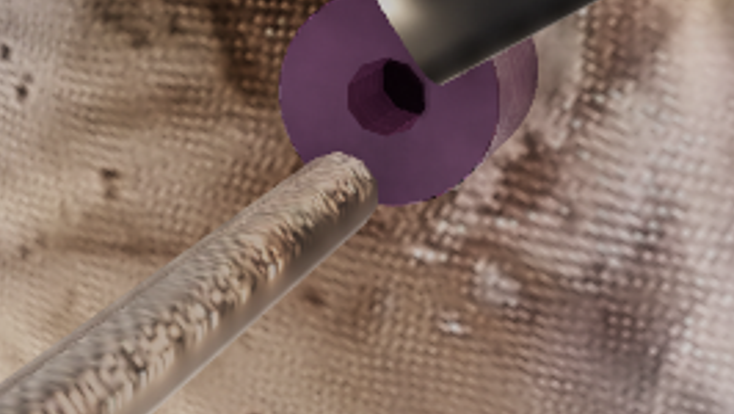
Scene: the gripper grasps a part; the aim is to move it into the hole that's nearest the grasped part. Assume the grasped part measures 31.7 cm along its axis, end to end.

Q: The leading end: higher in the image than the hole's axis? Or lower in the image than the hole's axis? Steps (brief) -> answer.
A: Leading end at [342, 189], hole at [385, 97]
Gap along the axis ≈ 25.4 mm
Pushed straight in, it lands at [380, 161]
Its miss has a component of 64.8 px toward the bottom of the picture
Scale that way ≈ 6.09 px/mm
Offset = 64.8 / 6.09 = 10.6 mm
=> Lower

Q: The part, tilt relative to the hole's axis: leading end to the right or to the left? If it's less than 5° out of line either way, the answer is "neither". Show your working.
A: Leading end at [342, 189]
50 mm back along its center line: [230, 278]
If it were straight, that would be at [243, 260]
The difference has a component of 12.6 px to the left
At about 7.81 px/mm, that's 12.6 / 7.81 = 1.6 mm
Its back end leans asin(1.6 / 50) = 2° that way, so its leading end points to the right
=> neither

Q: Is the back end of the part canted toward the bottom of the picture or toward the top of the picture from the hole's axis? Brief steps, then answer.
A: Leading end at [342, 189]
50 mm back along its center line: [230, 278]
If it were straight, that would be at [243, 260]
The difference has a component of 19.7 px toward the bottom of the picture
At about 7.88 px/mm, that's 19.7 / 7.88 = 2.5 mm
Its back end leans asin(2.5 / 50) = 3° that way, so its leading end points toward the top of the picture
=> Down

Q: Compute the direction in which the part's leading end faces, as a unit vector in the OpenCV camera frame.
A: [0.47, -0.13, 0.87]
